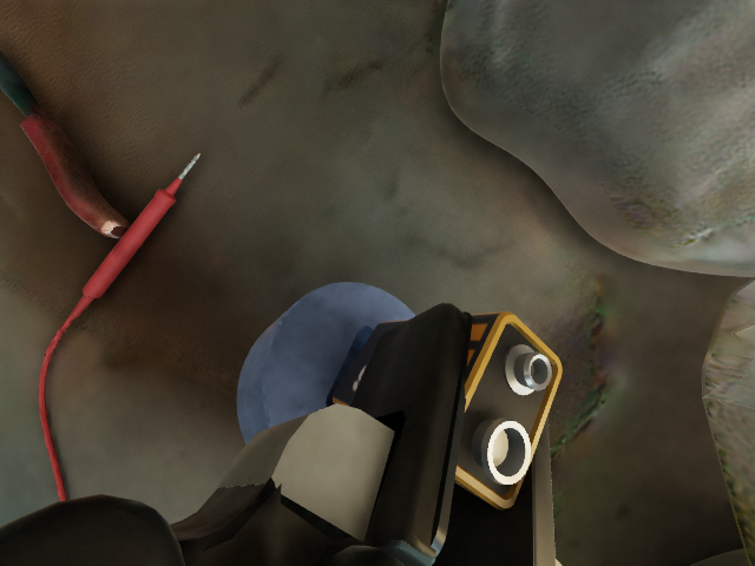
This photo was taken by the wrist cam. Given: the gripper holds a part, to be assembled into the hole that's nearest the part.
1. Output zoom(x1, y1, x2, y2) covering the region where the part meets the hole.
zoom(260, 140, 620, 500)
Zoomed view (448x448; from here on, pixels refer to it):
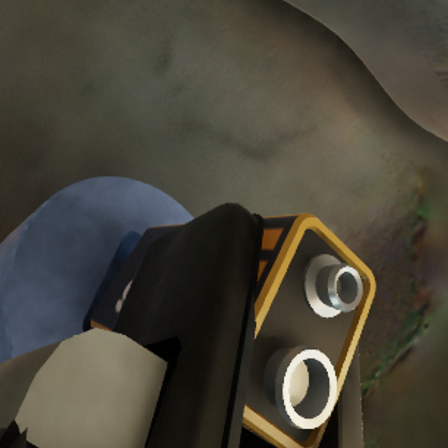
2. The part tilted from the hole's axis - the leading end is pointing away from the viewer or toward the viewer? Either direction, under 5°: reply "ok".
away
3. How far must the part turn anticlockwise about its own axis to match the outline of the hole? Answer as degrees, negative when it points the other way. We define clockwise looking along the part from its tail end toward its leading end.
2
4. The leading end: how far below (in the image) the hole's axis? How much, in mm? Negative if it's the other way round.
-0.2
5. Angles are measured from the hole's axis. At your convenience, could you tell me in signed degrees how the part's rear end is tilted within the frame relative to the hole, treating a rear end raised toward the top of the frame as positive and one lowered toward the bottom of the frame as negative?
-13°
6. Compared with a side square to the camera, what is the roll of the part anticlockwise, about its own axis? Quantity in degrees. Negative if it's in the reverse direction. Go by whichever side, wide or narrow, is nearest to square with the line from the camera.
-21
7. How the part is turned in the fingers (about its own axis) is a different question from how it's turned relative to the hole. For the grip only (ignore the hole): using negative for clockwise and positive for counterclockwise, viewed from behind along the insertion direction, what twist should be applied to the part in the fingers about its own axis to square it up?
-2°
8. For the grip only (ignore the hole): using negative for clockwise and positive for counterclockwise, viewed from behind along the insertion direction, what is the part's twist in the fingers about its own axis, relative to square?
2°
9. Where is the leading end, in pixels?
(147, 291)
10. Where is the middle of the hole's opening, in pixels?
(137, 296)
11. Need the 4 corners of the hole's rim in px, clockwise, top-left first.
(128, 225), (184, 266), (147, 376), (77, 333)
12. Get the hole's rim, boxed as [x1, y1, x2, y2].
[77, 225, 184, 376]
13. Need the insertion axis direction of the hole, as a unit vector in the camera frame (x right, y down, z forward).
[-0.55, 0.38, 0.75]
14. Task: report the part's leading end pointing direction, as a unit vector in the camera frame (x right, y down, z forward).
[-0.44, 0.14, 0.89]
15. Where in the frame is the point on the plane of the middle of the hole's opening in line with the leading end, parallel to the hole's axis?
(135, 295)
